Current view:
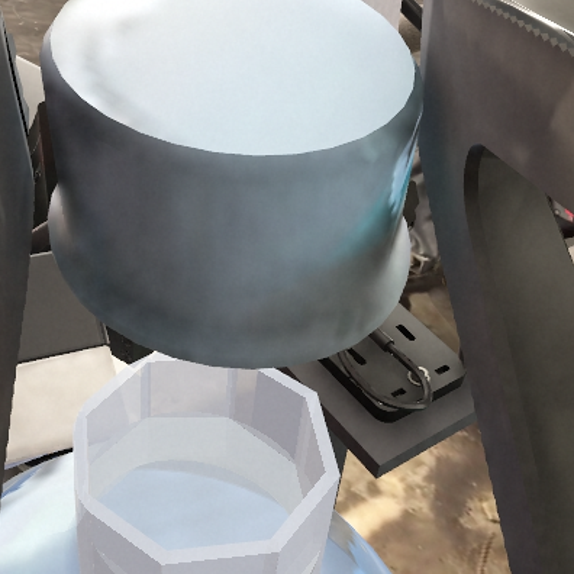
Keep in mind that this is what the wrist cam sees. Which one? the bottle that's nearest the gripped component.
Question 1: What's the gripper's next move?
Tilt the gripped component's rear end 5° further from the camera, pivoting on its bottom. Shift the gripped component 8 mm nearer to the camera. Then push it straight on.
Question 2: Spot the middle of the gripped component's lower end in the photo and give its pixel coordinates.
(230, 232)
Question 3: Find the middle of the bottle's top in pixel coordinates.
(206, 442)
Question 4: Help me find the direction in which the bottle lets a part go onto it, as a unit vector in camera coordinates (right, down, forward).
[-0.08, 0.78, 0.61]
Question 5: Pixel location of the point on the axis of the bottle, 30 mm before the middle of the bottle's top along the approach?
(224, 212)
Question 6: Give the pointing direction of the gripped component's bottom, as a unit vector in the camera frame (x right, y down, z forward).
[-0.09, 0.73, 0.68]
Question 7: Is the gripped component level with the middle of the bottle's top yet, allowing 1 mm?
no
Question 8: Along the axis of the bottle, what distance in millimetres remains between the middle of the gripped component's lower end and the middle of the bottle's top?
22 mm
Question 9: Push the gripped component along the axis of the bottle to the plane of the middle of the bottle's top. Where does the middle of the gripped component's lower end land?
(217, 387)
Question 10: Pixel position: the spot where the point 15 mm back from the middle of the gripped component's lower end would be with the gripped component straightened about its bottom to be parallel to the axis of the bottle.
(241, 95)
